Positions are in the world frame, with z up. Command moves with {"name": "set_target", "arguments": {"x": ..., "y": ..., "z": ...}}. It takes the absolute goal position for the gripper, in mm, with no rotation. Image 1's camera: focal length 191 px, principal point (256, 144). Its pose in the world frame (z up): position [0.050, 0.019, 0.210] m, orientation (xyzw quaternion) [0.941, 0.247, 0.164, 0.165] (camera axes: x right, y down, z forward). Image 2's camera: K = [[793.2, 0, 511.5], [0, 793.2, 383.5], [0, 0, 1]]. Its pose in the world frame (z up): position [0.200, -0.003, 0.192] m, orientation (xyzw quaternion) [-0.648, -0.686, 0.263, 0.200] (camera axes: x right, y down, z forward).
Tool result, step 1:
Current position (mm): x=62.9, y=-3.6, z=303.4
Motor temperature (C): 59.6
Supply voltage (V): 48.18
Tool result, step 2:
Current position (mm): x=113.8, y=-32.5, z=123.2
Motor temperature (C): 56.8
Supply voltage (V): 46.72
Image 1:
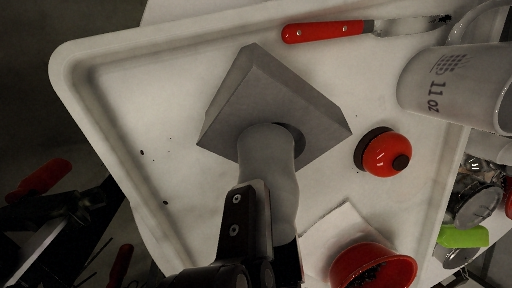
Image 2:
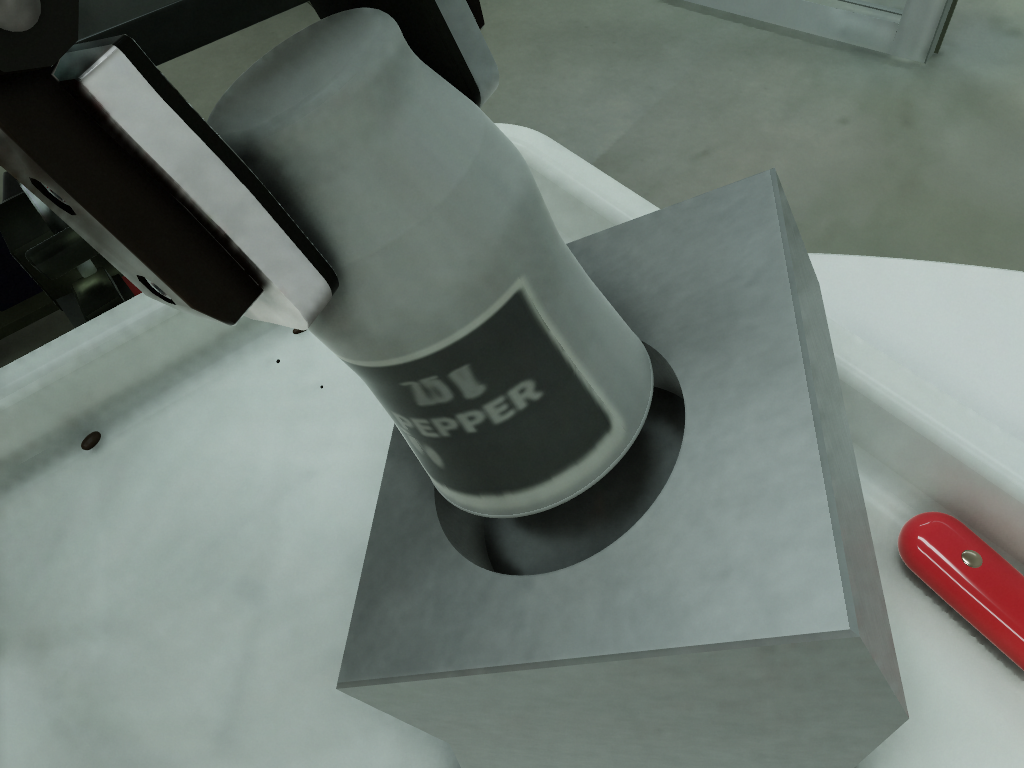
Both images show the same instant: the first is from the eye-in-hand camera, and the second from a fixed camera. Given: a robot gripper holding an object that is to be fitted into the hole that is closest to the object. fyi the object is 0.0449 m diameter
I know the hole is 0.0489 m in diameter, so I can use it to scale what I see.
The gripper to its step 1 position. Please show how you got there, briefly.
Now at x=113.8, y=-32.5, z=123.2
Move by x=-50.9, y=28.9, z=180.2
x: 113.8 - 50.9 = 62.9
y: -32.5 + 28.9 = -3.6
z: 123.2 + 180.2 = 303.4
So: {"name": "set_target", "arguments": {"x": 62.9, "y": -3.6, "z": 303.4}}
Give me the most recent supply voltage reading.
46.72 V
